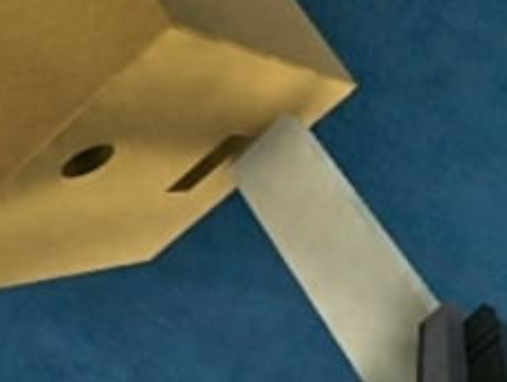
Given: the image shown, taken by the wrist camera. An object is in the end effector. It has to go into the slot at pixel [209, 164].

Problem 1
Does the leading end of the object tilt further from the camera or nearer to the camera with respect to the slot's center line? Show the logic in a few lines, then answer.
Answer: If it were straight, the object would be seen about 72° from end-on
It's seen about 62° from end-on
Its back end leans 72 - 62 = 10° nearer to the camera, so its leading end points further from the camera
So: Further
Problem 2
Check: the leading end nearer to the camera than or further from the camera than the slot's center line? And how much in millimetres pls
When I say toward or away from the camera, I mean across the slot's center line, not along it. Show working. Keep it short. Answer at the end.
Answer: Leading end at (264, 144), slot at (209, 164)
Gap along the axis ≈ 1.5 mm
Pushed straight in, it lands at (261, 139)
Its miss has a component of 7.3 px further from the camera
Scale that way ≈ 1.44 px/mm
Offset = 7.3 / 1.44 = 5.1 mm
So: 5.1 mm further
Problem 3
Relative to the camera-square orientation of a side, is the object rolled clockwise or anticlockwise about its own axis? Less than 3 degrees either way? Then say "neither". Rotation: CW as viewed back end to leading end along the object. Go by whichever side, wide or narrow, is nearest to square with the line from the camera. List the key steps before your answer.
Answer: Across its leading end, its midline runs from (236, 172) to (293, 116)
Square to the camera, that would run from (230, 168) to (298, 121)
So it's rolled about 21° anticlockwise
So: Anticlockwise
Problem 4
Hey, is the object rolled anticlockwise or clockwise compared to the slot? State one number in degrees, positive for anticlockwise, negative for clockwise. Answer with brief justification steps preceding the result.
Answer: Across its leading end, its midline runs from (236, 172) to (293, 116)
Matched to the slot, that would run from (236, 172) to (293, 116)
So it's rolled about 0°
So: 0
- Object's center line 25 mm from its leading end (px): (325, 231)
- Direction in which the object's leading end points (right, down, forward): [-0.55, -0.70, 0.45]
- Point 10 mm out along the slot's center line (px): (232, 202)
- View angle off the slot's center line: 71 degrees
